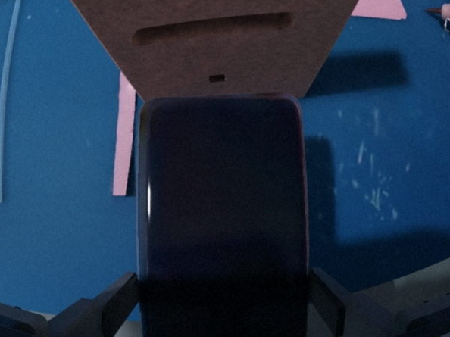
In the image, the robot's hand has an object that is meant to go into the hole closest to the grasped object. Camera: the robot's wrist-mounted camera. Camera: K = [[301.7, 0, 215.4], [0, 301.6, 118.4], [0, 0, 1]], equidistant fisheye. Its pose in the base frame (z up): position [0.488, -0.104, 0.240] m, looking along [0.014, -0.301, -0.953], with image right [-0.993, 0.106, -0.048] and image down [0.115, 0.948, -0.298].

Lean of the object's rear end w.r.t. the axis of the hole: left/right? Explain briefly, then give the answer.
Leading end at [219, 94]
50 mm back along its center line: [221, 199]
If it were straight, that would be at [231, 198]
The difference has a component of 9.6 px left
At about 2.23 px/mm, that's 9.6 / 2.23 = 4.3 mm
Its rear end leans asin(4.3 / 50) = 5° that way, so its leading end points right
So: left

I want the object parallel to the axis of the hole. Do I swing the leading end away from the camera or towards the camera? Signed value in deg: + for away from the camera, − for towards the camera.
+1

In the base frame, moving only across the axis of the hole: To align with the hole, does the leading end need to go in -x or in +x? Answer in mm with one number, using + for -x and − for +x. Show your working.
Move right ≈ 0.4 mm, along [-1.00, 0.00, 0.01]
Move away from the camera ≈ -13.0 mm, along [-0.01, 0.00, -1.00]
x: 0.4 × -1.0 + -13.0 × -0.01 = -0.3 mm
So: +0.3

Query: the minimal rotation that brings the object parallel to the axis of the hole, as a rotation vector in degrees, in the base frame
[1, 0, 5]

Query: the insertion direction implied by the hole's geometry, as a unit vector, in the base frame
[0.00, -1.00, 0.00]

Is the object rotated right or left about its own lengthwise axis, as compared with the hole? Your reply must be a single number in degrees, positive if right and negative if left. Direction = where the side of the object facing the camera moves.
+1

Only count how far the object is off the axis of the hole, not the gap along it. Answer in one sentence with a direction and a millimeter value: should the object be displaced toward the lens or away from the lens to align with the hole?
It should be displaced 13.0 mm toward the lens.

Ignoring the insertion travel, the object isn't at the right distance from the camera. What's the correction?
Bring it closer to the camera.

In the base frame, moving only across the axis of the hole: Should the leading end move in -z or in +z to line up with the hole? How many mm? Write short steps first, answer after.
Move right ≈ 0.4 mm, along [-1.00, 0.00, 0.01]
Move away from the camera ≈ -13.0 mm, along [-0.01, 0.00, -1.00]
z: 0.4 × 0.01 + -13.0 × -1.0 = 13.0 mm
So: 13.0 mm +z

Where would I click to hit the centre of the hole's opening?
[212, 27]

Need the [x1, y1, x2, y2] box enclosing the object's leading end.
[149, 91, 287, 99]

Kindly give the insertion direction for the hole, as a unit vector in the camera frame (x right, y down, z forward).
[-0.11, -0.95, 0.30]

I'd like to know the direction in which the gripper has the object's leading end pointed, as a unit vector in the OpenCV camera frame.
[-0.02, -0.96, 0.29]

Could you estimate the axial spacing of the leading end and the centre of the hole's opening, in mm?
30.7

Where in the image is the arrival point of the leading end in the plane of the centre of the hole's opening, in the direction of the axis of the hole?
[212, 41]
